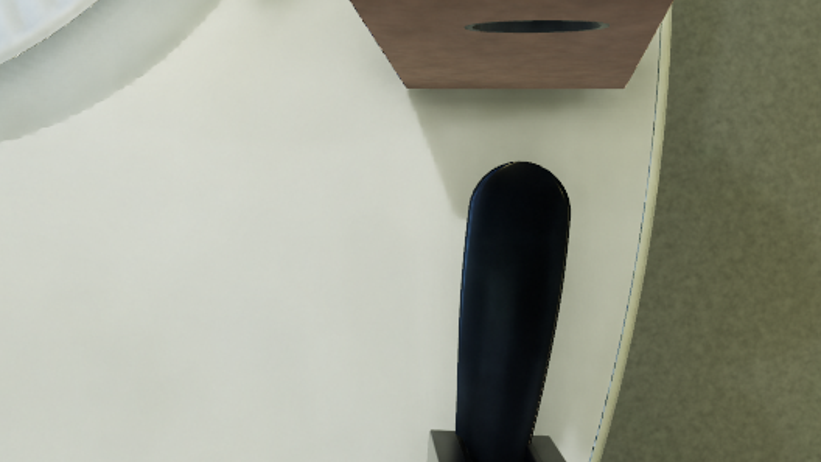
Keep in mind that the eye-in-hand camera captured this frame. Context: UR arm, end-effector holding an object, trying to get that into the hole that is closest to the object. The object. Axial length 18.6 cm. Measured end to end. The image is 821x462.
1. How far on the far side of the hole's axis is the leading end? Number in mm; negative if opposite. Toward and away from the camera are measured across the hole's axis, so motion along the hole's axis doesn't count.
10.6
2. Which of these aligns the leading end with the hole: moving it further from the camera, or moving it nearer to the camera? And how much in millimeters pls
Nearer, 10.6 mm
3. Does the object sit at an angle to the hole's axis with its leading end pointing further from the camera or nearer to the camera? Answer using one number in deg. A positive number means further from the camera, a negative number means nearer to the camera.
-9.5
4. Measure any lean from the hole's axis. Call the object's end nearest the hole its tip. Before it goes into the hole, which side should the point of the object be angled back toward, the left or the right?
It should be angled back toward the left.
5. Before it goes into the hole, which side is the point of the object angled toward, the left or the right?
It's angled toward the right.
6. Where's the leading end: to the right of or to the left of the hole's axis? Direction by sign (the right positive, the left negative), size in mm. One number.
-0.8
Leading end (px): (523, 161)
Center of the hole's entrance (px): (535, 26)
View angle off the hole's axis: 72.7 degrees
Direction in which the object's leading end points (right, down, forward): [0.06, -0.98, -0.21]
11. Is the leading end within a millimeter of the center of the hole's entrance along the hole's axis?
No
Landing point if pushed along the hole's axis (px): (530, 43)
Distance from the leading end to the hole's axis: 10.6 mm
